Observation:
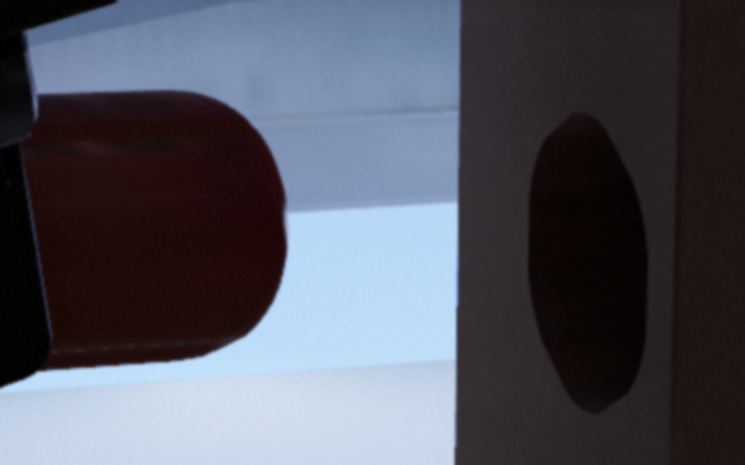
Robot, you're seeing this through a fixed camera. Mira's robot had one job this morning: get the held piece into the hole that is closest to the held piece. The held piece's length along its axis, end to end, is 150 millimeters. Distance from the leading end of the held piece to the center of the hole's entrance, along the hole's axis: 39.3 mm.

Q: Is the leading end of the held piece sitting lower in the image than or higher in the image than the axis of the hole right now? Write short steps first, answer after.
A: Leading end at [253, 221], hole at [586, 263]
Gap along the axis ≈ 39.3 mm
Pushed straight in, it lands at [584, 195]
Its miss has a component of 67.8 px toward the top of the picture
Scale that way ≈ 8.93 px/mm
Offset = 67.8 / 8.93 = 7.6 mm
Answer: higher
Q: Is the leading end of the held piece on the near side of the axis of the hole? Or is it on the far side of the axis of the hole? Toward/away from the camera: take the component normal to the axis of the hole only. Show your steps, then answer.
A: Leading end at [253, 221], hole at [586, 263]
Gap along the axis ≈ 39.3 mm
Pushed straight in, it lands at [584, 195]
Its miss has a component of 4.2 px to the near side
Scale that way ≈ 3.55 px/mm
Offset = 4.2 / 3.55 = 1.2 mm
Answer: near side
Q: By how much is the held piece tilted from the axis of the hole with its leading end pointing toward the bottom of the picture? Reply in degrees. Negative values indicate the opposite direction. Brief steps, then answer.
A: Leading end at [253, 221]
20 mm back along its center line: [90, 230]
If it were straight, that would be at [76, 235]
The difference has a component of 3.1 px toward the top of the picture
At about 9.41 px/mm, that's 3.1 / 9.41 = 0.3 mm
Its back end leans asin(0.3 / 20) = 1° that way, so its leading end points toward the bottom of the picture
Answer: 1
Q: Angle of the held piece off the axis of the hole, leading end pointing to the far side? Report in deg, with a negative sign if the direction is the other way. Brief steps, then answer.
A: If it were straight, the held piece would be seen about 71° from end-on
It's seen about 59° from end-on
Its back end leans 71 - 59 = 12° to the near side, so its leading end points to the far side
Answer: 12
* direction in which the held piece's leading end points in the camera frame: [0.82, -0.07, 0.57]
